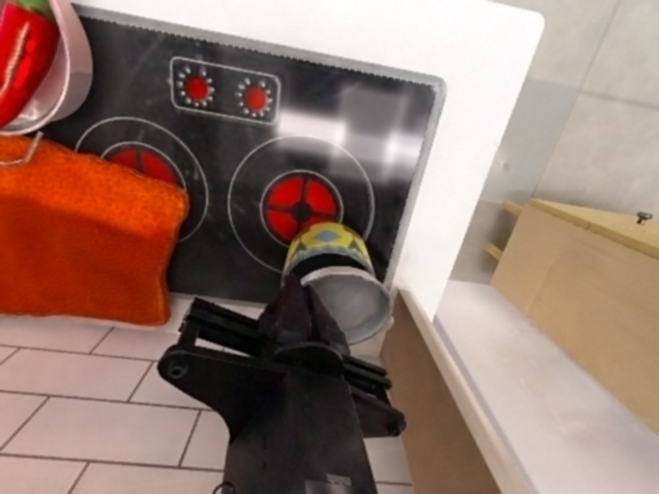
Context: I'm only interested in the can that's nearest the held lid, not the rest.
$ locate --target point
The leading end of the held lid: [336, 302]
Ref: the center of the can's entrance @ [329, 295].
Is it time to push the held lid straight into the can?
No. Tilt the held lid's back end 13 degrees towards the camera, pivoting on its leading end. Move the held lid 4.6 mm left and 0.6 mm towards the camera. Then guide it straight in.
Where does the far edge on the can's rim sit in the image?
[331, 332]
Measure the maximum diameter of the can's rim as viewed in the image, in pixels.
93 px
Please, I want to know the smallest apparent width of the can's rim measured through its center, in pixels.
79 px
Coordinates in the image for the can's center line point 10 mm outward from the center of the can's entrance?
[329, 304]
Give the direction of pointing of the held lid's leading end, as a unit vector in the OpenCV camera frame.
[-0.05, -0.59, 0.80]
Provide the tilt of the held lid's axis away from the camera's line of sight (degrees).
47 degrees
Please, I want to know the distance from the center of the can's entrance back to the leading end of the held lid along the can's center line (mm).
6.6 mm
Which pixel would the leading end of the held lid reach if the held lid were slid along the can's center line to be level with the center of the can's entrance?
[336, 296]
